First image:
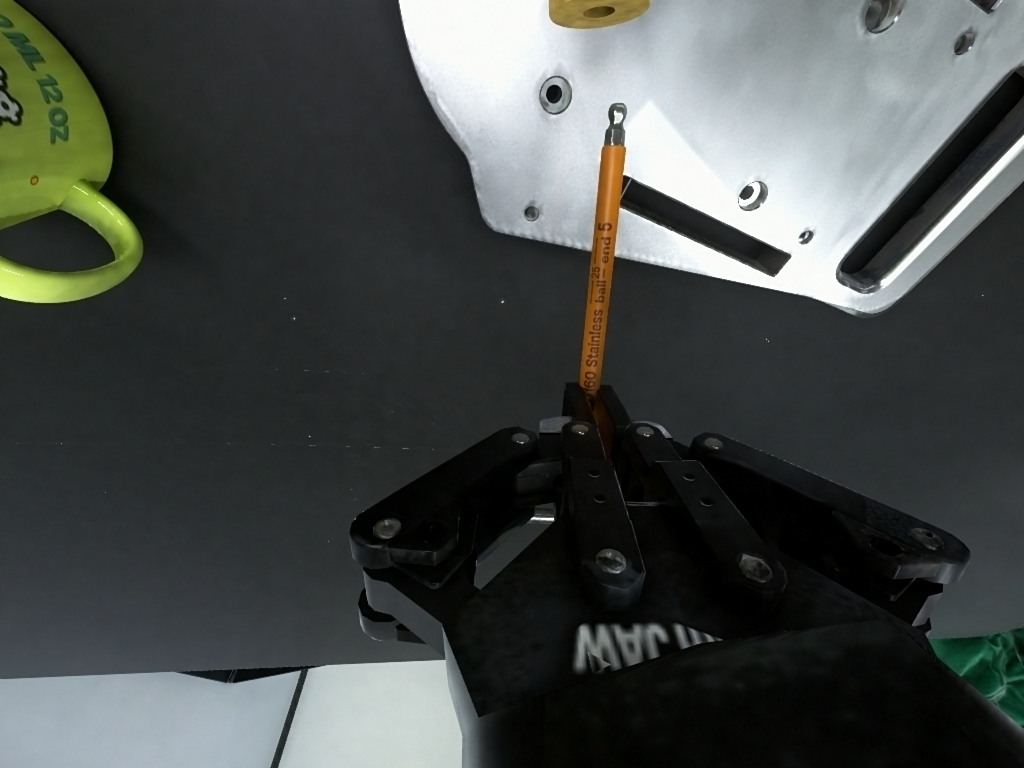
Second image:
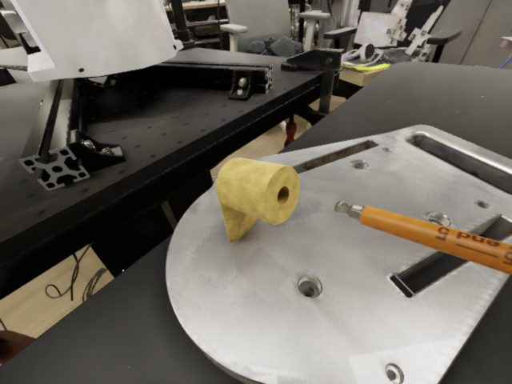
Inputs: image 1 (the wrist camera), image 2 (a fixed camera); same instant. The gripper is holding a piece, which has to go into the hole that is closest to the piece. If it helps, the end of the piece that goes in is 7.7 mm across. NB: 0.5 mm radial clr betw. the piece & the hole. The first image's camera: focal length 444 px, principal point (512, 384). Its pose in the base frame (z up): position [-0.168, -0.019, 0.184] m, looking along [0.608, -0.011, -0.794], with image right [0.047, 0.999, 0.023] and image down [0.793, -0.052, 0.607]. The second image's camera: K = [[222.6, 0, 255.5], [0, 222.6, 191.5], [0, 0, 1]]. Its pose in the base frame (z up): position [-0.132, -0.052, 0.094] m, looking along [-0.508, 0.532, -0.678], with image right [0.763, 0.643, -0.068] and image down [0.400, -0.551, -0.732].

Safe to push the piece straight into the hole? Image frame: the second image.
Not yet. Swing the piece's tail end 5 deg further from the camera, pivoting on its leading end. Move the piece 1.5 mm toward the bottom of the picture and 9.0 mm nearer to the camera. Then push it straight in.
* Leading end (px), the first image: (618, 103)
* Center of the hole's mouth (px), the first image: (598, 12)
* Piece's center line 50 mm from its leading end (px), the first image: (601, 269)
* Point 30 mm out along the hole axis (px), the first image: (596, 134)
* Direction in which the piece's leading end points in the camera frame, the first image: [0.03, -0.93, -0.37]
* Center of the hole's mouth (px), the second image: (283, 195)
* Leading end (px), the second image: (336, 206)
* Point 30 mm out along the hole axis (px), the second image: (348, 213)
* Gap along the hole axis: 21.5 mm
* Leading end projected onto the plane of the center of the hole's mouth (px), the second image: (294, 195)
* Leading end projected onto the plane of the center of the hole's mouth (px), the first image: (621, 17)
